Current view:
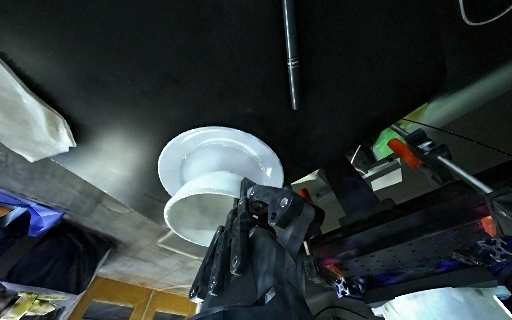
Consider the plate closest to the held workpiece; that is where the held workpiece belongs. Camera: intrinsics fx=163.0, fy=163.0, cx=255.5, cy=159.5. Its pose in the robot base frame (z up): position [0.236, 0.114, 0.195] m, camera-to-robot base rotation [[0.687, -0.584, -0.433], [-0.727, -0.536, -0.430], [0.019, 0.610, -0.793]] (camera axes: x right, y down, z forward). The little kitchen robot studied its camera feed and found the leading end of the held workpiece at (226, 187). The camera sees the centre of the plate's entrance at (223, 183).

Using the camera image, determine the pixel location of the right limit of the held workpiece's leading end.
(249, 191)
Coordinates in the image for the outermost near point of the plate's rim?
(231, 133)
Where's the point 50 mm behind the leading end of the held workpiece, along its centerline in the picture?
(220, 216)
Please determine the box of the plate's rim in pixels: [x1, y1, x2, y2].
[161, 132, 280, 216]
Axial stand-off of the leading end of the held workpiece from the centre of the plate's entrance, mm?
6 mm
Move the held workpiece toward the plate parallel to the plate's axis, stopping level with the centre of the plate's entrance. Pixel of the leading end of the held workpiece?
(227, 184)
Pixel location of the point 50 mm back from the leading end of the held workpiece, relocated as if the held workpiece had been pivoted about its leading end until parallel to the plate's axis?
(222, 216)
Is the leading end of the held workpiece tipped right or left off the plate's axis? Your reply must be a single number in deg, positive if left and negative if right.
-2.0
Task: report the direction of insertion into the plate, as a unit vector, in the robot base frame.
[0.00, 0.00, -1.00]
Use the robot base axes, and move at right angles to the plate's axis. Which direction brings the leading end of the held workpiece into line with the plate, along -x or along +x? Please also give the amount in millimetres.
-x, 1 mm
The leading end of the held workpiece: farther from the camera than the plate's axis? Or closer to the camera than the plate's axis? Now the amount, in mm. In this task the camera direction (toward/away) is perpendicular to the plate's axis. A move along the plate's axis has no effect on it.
Unclear from this view: probably between 1 mm farther and 11 mm farther. A closer look or another angle would help.
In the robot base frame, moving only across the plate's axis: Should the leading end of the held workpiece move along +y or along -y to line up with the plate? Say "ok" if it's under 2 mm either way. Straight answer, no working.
+y
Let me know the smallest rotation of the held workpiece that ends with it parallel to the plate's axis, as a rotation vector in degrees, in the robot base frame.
[1, 2, 0]
